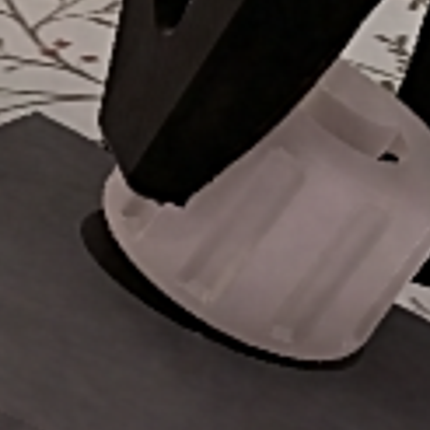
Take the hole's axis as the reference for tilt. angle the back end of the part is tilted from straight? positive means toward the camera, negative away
+9°
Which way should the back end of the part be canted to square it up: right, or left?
It should be canted left.
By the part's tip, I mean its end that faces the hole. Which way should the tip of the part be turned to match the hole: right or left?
Right
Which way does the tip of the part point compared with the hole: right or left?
Left
